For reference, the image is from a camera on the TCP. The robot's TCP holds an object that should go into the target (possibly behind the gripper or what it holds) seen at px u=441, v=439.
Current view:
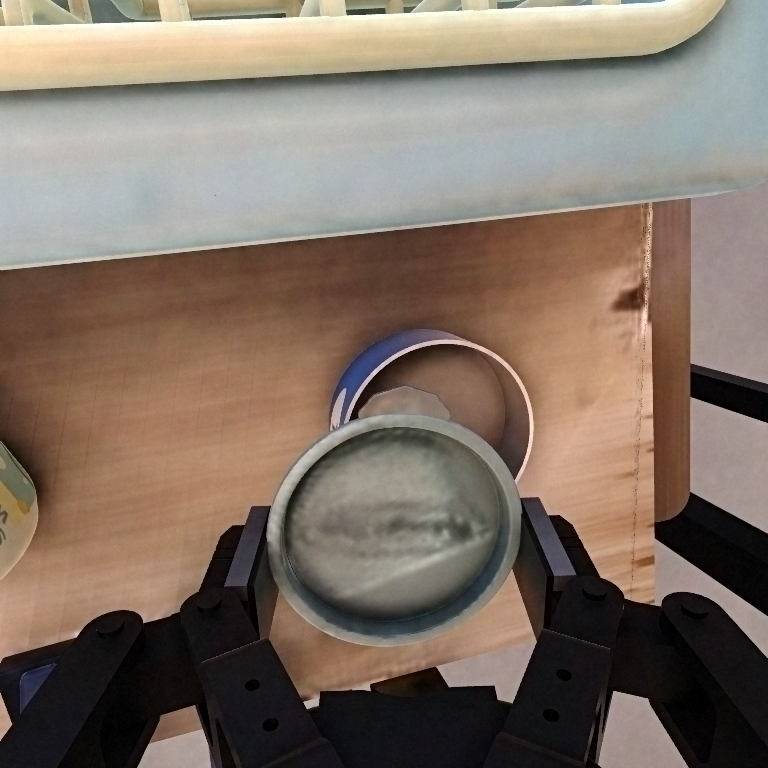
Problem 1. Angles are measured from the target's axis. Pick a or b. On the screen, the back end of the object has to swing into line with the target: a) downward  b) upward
b
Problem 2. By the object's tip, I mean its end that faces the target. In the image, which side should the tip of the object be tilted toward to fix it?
Left
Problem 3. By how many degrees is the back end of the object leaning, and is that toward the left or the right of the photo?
7°, toward the left.
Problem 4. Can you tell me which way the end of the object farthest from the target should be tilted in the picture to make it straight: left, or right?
Right
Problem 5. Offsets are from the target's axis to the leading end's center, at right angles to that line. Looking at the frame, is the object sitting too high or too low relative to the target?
Too low
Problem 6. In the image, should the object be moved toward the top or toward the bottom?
Top
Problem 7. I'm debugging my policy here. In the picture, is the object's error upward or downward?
Downward
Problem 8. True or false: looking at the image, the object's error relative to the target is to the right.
False
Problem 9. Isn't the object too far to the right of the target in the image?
No
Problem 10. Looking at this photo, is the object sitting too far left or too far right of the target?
It's sitting too far left.
